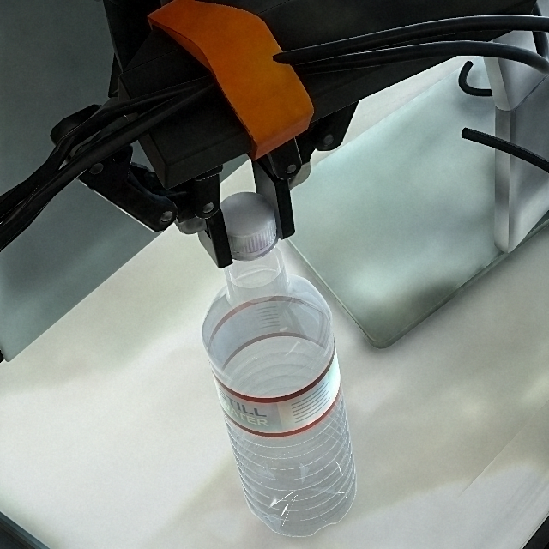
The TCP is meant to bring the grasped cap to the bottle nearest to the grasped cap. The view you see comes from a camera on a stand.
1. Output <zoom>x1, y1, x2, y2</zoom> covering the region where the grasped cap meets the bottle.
<zoom>170, 170, 310, 310</zoom>
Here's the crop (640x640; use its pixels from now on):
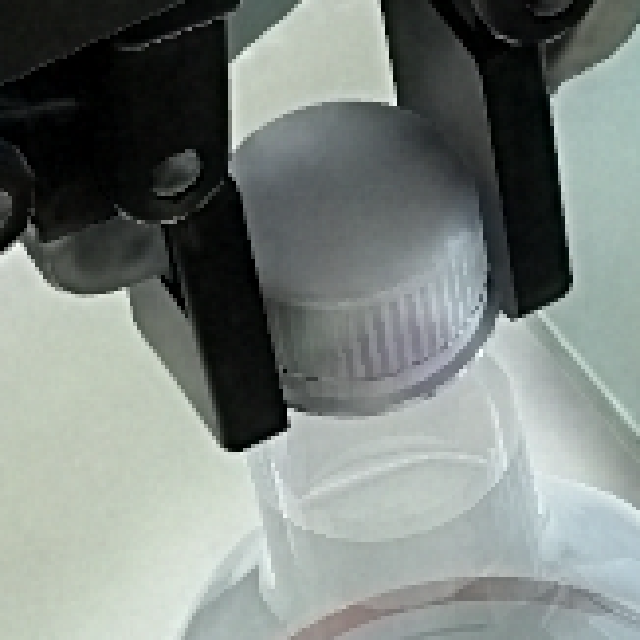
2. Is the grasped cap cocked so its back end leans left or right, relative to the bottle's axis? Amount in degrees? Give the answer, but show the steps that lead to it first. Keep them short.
Lower end at [359, 309]
10 mm back along its center line: [347, 241]
If it were straight, that would be at [344, 240]
The difference has a component of 3.1 px right
At about 10.67 px/mm, that's 3.1 / 10.67 = 0.3 mm
Its back end leans asin(0.3 / 10) = 2° that way, so its lower end points left
=> 2 degrees right
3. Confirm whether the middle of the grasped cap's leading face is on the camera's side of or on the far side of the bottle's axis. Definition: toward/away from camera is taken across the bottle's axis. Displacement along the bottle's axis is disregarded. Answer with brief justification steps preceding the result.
Lower end at [359, 309], bottle at [382, 432]
Gap along the axis ≈ 15.5 mm
Pushed straight on, it lands at [382, 413]
Its miss has a component of 18.5 px away from the camera
Scale that way ≈ 7.89 px/mm
Offset = 18.5 / 7.89 = 2.3 mm
=> Far side
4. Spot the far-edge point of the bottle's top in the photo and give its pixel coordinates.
[363, 347]
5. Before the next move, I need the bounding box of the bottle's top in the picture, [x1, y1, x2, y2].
[269, 344, 495, 521]
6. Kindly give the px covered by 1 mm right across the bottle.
10.4
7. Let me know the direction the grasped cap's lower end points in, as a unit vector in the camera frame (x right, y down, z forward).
[0.10, 0.62, 0.78]
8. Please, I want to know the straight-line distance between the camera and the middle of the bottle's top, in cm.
70.0 cm
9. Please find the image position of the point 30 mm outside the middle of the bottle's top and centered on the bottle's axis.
[337, 227]
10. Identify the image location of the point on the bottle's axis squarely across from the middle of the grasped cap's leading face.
[359, 328]
